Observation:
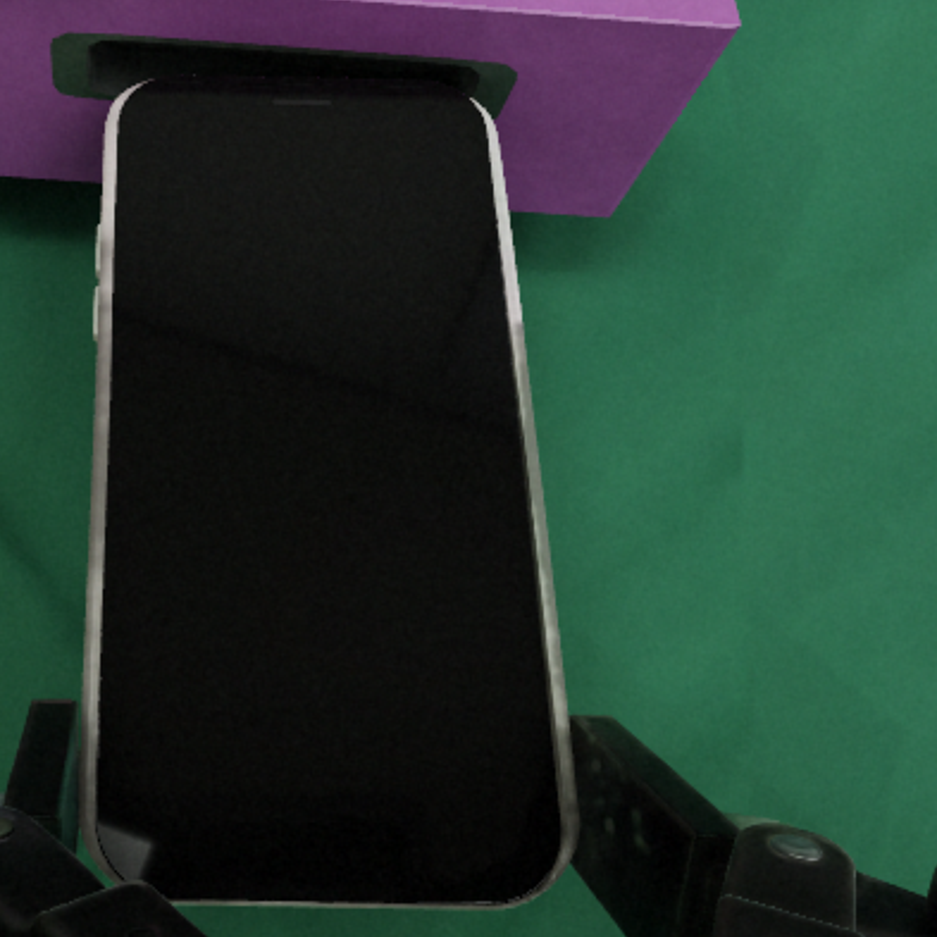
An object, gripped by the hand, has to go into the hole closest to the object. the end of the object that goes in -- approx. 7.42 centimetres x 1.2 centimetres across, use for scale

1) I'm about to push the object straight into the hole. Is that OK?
No. Swing the object's back end 5° toward the camera, pivoting on its leading end. Roll it 2° clockwise, as seen from its back end. Move the object 3.1 mm left. Then slide it straight in.
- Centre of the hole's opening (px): (280, 82)
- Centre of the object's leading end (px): (297, 92)
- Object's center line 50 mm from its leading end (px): (303, 316)
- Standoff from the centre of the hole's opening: 3.0 mm
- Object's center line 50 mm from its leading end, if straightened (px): (301, 303)
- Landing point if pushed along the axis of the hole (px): (296, 81)
